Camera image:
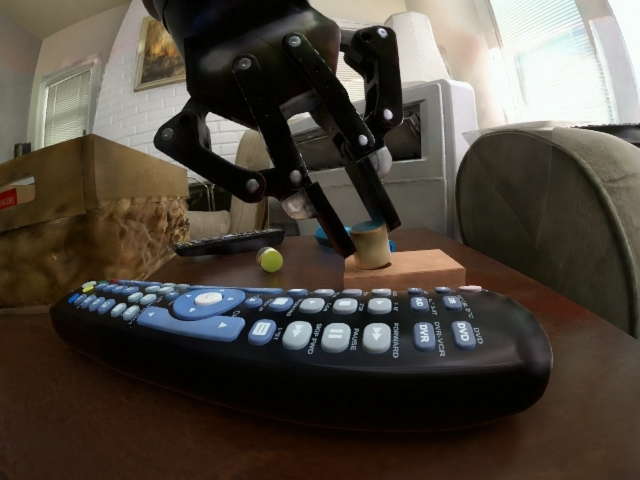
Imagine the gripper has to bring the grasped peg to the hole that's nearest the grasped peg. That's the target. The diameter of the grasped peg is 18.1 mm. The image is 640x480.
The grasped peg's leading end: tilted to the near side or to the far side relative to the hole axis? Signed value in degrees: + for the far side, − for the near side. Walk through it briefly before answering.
If it were straight, the grasped peg would be seen about 75° from end-on
It's seen about 66° from end-on
Its top leans 75 - 66 = 9° to the near side, so its leading end points to the far side
=> +9
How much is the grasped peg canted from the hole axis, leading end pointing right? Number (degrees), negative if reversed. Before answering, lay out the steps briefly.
Leading end at (373, 261)
10 mm back along its center line: (370, 243)
If it were straight, that would be at (372, 241)
The difference has a component of 2.8 px left
At about 2.02 px/mm, that's 2.8 / 2.02 = 1.4 mm
Its top leans asin(1.4 / 10) = 8° that way, so its leading end points right
=> +8
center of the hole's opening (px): (373, 264)
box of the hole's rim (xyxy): [355, 260, 391, 270]
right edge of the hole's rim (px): (391, 263)
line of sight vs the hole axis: 74°
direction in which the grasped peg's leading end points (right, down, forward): [0.25, 0.92, 0.29]
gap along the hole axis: 2.7 mm
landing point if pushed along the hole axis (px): (373, 266)
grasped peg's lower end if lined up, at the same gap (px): (373, 259)
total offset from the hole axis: 3.3 mm
